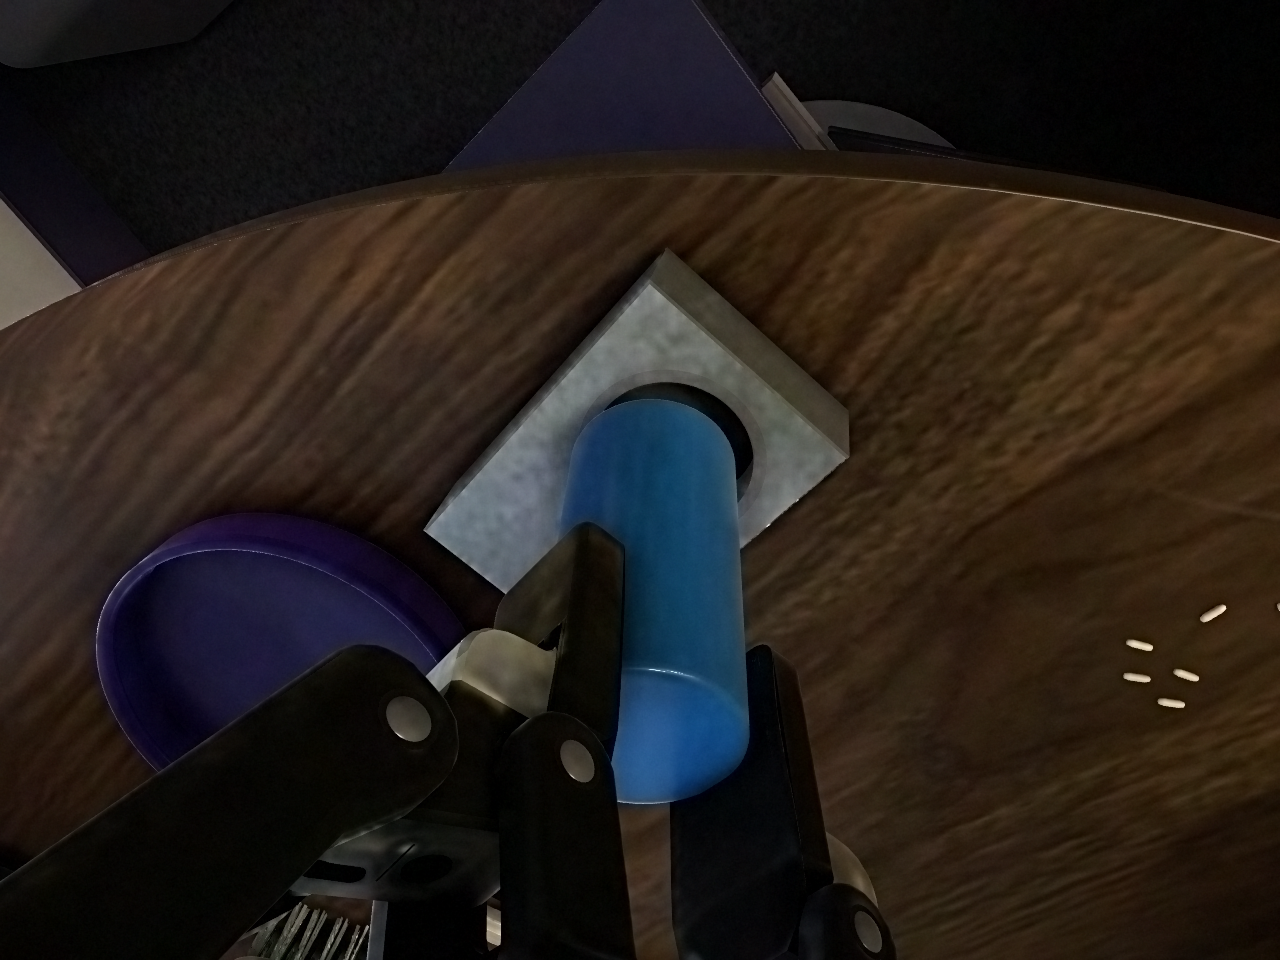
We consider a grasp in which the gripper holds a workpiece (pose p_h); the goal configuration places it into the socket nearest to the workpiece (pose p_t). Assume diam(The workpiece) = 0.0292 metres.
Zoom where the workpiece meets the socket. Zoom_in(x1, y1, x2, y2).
zoom_in(420, 270, 1020, 870)
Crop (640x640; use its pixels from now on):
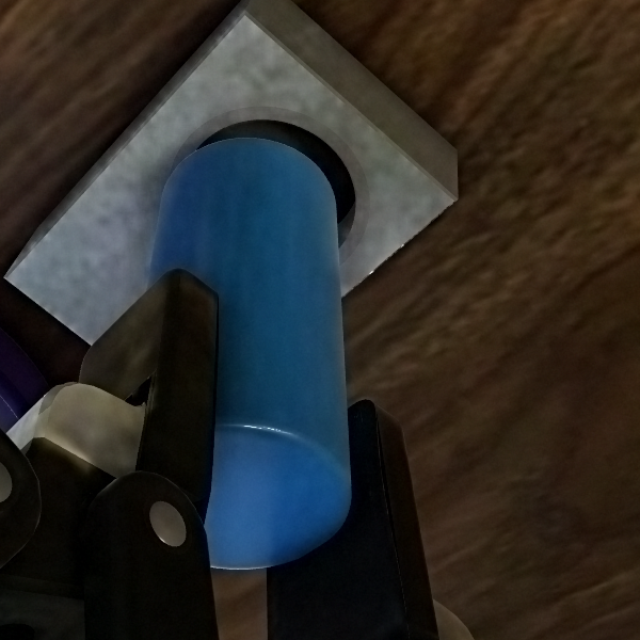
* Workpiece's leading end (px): (248, 208)
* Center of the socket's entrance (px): (267, 200)
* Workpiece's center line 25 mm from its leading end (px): (243, 309)
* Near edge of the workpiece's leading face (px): (273, 137)
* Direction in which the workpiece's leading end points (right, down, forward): [0.04, -0.61, 0.79]
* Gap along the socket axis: 3.9 mm
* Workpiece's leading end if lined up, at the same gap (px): (264, 211)
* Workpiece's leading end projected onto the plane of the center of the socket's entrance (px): (252, 197)

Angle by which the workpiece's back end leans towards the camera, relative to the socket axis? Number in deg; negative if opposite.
-7

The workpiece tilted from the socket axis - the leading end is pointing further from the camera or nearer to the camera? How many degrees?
7° nearer

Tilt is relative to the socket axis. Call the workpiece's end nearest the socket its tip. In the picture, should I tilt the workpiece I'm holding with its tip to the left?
No

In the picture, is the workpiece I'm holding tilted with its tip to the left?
Yes

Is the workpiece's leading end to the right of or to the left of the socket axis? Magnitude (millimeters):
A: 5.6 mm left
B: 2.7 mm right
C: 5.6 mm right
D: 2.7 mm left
D

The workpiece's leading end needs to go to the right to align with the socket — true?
Yes
